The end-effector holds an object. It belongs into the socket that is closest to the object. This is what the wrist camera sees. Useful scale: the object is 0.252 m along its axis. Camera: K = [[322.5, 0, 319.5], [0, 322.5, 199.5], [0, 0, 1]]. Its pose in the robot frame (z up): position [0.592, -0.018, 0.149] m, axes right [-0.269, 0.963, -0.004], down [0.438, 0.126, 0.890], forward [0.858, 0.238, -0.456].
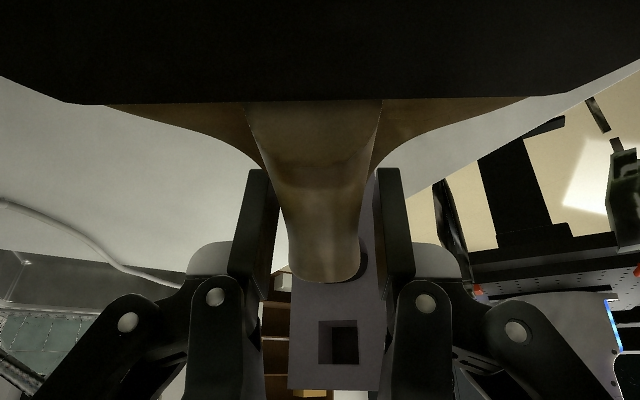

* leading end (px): (324, 255)
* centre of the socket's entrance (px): (336, 257)
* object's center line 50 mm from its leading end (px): (321, 204)
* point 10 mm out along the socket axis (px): (332, 252)
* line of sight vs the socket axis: 20 degrees
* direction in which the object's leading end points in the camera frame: [0.03, 0.50, 0.87]
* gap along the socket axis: 29.9 mm
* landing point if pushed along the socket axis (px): (337, 271)
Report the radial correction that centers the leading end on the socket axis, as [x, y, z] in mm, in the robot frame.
[0.2, -0.3, -8.1]
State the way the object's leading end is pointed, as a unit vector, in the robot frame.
[0.95, 0.30, 0.05]
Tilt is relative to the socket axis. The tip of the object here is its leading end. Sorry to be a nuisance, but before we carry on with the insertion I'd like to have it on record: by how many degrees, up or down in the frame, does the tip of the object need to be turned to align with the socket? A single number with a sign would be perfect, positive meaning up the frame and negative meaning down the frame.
+3°
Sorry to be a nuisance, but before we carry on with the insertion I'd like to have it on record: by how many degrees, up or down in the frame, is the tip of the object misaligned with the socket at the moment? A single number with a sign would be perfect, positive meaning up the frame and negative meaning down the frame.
-3°
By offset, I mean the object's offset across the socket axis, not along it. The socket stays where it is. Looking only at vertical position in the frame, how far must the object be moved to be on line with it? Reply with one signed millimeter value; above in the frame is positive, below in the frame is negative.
+8.1 mm
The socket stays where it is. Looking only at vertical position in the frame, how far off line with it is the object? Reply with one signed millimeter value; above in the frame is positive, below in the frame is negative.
-8.1 mm
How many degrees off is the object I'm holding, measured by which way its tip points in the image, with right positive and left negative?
-12°
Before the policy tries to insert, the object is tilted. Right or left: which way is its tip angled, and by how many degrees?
Left, 12 degrees
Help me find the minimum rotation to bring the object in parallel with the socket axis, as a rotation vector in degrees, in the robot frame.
[-1, 2, 12]
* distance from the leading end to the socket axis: 8.1 mm
